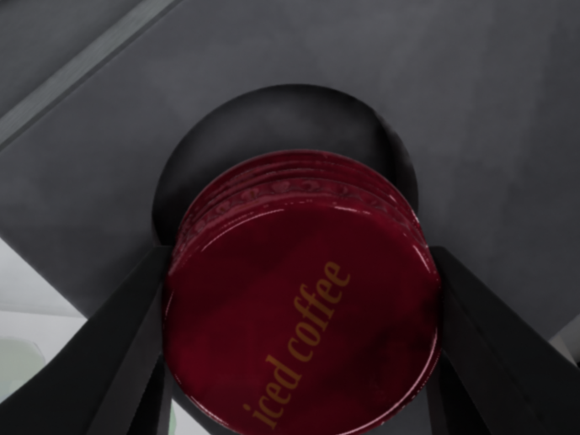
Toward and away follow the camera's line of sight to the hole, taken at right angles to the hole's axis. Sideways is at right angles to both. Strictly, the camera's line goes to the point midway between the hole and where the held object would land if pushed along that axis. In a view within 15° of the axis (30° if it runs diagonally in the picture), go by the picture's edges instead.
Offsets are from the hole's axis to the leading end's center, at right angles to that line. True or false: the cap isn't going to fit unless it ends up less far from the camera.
True
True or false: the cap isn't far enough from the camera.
False
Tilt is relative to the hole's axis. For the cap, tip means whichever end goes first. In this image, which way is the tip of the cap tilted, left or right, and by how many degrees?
Right, 11 degrees
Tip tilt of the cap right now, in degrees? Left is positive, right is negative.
-11°
